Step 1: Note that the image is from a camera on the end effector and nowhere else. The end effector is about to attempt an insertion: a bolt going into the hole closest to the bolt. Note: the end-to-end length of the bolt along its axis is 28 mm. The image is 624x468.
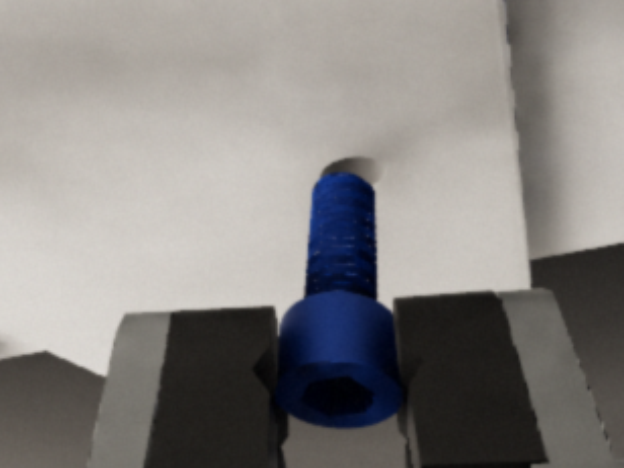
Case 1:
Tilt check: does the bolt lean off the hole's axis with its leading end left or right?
right
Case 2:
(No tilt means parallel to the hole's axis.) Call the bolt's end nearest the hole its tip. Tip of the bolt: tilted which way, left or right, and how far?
6° to the right
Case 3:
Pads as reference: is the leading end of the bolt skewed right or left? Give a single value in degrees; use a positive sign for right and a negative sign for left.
+5
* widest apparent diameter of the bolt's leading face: 63 px
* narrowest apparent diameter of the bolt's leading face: 45 px
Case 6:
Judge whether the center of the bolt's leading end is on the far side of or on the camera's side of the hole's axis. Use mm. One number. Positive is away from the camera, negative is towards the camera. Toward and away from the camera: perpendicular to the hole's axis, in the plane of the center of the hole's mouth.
-7.0
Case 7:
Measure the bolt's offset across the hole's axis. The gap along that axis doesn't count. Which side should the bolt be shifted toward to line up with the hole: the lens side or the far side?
the far side
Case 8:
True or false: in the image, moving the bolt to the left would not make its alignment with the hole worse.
False
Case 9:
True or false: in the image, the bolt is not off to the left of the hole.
False
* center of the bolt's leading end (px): [343, 193]
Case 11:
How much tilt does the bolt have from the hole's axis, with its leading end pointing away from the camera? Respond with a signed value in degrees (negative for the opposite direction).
+17
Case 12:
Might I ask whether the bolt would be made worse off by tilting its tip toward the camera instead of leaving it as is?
No
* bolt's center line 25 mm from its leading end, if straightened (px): [368, 394]
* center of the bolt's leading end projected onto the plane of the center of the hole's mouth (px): [338, 149]
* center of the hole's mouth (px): [352, 175]
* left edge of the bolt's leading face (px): [311, 195]
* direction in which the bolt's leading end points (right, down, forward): [0.07, -0.65, 0.76]
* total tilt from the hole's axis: 18°
